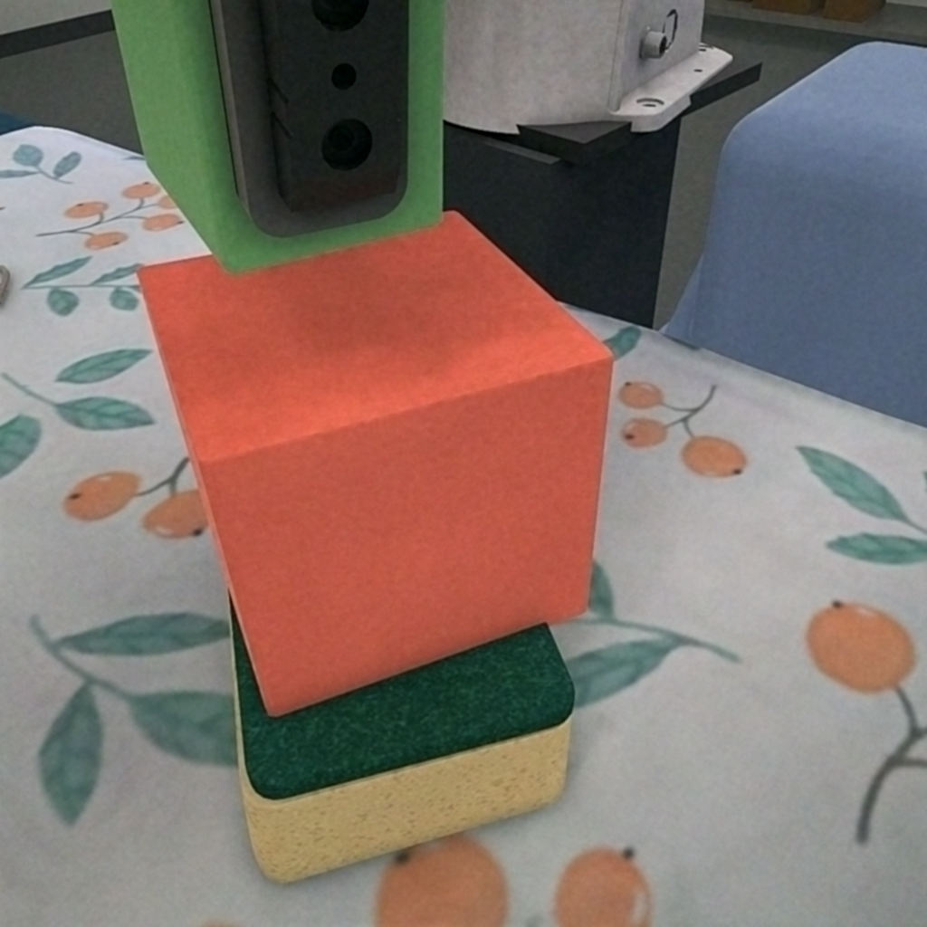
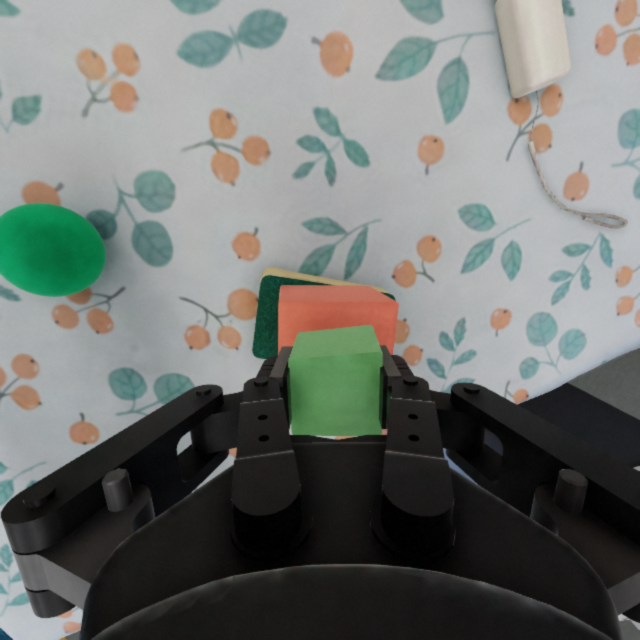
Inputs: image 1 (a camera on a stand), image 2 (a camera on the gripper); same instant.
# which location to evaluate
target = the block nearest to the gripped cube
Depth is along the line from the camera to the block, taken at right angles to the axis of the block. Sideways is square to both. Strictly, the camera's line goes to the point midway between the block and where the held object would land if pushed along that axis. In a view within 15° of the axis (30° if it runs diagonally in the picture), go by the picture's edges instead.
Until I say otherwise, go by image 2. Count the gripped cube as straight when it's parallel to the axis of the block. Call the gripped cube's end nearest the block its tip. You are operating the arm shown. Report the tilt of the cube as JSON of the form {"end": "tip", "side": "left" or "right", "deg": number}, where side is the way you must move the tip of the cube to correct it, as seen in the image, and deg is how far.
{"end": "tip", "side": "left", "deg": 6.4}

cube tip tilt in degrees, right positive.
6.4

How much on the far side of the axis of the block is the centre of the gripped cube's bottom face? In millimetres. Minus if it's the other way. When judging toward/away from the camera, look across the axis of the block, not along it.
-10.8

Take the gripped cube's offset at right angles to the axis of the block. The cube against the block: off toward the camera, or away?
toward the camera

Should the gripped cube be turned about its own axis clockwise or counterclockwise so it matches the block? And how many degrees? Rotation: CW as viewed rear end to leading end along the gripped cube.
clockwise, 3.2°

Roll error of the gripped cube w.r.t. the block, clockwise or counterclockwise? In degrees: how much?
counterclockwise, 3.2°

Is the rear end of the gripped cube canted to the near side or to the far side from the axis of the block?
near side

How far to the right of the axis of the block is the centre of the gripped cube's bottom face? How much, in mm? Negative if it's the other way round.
-0.9
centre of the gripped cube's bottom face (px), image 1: [291, 195]
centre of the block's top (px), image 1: [354, 306]
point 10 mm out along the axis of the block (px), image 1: [348, 257]
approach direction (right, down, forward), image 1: [0.02, 0.77, 0.64]
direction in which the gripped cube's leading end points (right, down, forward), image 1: [-0.02, 0.69, 0.72]
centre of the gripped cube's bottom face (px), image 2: [335, 360]
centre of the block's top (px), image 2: [336, 360]
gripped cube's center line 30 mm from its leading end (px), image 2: [336, 386]
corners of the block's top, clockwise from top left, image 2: [277, 300], [399, 302], [388, 414], [277, 416]
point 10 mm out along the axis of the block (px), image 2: [339, 367]
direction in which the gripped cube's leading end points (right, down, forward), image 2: [0.02, -0.23, 0.97]
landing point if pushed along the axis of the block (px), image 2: [328, 345]
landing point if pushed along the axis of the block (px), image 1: [311, 330]
